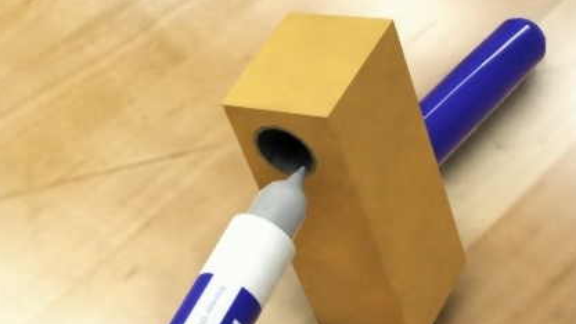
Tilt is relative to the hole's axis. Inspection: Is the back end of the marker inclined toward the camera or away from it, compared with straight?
The back end is inclined 4.9° away from the camera.
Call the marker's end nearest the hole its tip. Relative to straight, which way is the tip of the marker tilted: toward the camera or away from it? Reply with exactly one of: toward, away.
toward
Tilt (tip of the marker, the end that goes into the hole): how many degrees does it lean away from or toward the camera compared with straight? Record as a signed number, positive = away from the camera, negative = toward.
-4.9°
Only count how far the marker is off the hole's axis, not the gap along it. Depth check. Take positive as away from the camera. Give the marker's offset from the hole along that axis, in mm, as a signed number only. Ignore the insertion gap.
-1.6
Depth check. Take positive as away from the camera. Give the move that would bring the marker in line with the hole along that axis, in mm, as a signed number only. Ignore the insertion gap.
+1.6
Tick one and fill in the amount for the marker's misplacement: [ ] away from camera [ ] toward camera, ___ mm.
Toward camera, 1.6 mm
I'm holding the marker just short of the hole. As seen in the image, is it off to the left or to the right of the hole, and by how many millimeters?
To the right, 4.2 mm
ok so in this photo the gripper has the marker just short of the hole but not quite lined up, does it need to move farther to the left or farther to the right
farther to the left
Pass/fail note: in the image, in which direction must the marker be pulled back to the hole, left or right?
Left
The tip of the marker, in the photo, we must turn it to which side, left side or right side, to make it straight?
right
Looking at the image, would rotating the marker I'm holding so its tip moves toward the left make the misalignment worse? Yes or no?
Yes
